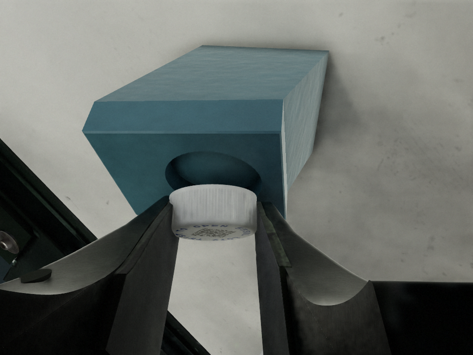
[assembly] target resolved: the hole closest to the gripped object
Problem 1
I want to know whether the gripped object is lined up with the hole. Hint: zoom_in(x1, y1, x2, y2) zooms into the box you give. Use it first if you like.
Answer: zoom_in(110, 130, 290, 310)
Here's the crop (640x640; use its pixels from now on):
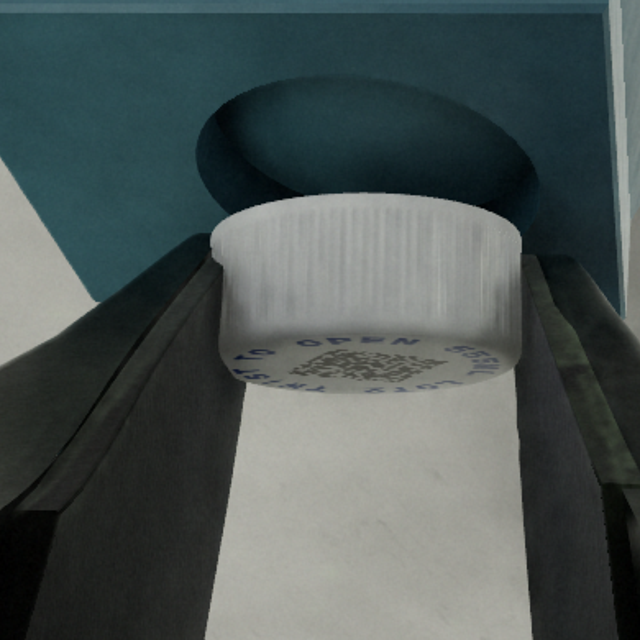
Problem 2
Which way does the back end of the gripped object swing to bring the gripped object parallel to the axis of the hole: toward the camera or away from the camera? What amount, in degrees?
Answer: Toward, 14 deg
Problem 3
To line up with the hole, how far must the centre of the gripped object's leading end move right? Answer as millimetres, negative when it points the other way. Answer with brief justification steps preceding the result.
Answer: Leading end at (366, 241), hole at (367, 183)
Gap along the axis ≈ 6.6 mm
Pushed straight in, it lands at (376, 185)
Its miss has a component of 8.8 px right
Scale that way ≈ 9.97 px/mm
Offset = 8.8 / 9.97 = 0.9 mm
Answer: -0.9
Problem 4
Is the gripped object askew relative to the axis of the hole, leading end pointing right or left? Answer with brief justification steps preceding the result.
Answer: Leading end at (366, 241)
10 mm back along its center line: (366, 341)
If it were straight, that would be at (351, 331)
The difference has a component of 16.0 px right
At about 10.55 px/mm, that's 16.0 / 10.55 = 1.5 mm
Its back end leans asin(1.5 / 10) = 9° that way, so its leading end points left
Answer: Left
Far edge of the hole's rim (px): (353, 268)
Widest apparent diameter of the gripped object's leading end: 310 px
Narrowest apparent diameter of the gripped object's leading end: 89 px
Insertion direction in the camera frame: [0.11, -0.82, 0.56]
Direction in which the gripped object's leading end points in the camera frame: [-0.01, -0.94, 0.34]
